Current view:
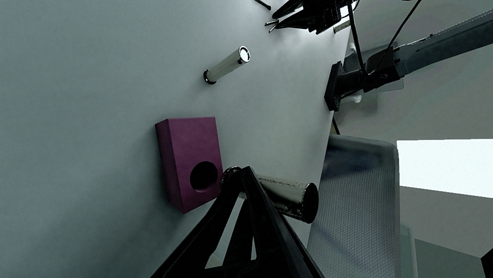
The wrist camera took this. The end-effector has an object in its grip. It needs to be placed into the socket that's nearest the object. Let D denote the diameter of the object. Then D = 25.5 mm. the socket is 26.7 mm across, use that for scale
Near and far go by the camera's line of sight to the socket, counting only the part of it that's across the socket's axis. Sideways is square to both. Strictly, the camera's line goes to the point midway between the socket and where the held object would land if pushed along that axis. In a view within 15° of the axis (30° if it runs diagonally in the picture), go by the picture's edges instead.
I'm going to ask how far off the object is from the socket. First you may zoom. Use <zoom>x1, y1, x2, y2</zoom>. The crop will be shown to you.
<zoom>150, 70, 350, 270</zoom>
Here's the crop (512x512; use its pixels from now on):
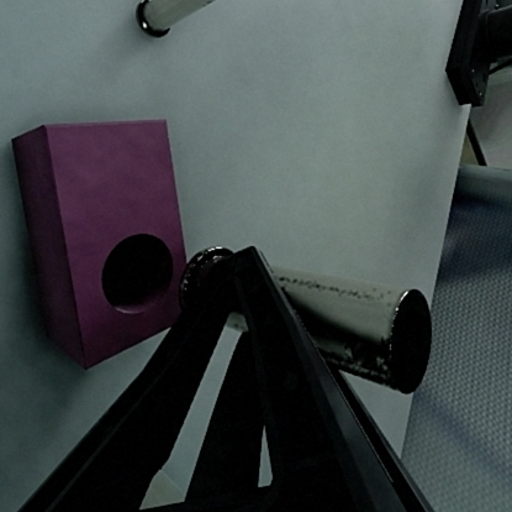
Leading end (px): (211, 286)
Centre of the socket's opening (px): (140, 273)
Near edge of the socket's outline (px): (104, 263)
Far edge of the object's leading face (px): (238, 294)
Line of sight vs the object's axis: 40°
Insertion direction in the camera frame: [-0.70, 0.04, 0.72]
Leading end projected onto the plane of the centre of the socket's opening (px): (171, 275)
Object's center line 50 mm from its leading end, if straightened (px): (349, 323)

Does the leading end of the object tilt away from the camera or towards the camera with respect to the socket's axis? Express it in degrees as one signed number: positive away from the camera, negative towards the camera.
0

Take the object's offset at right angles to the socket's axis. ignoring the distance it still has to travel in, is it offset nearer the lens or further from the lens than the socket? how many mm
further from the lens, 13 mm

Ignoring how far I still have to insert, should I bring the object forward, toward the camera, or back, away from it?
I should bring it forward.
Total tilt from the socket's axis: 0°
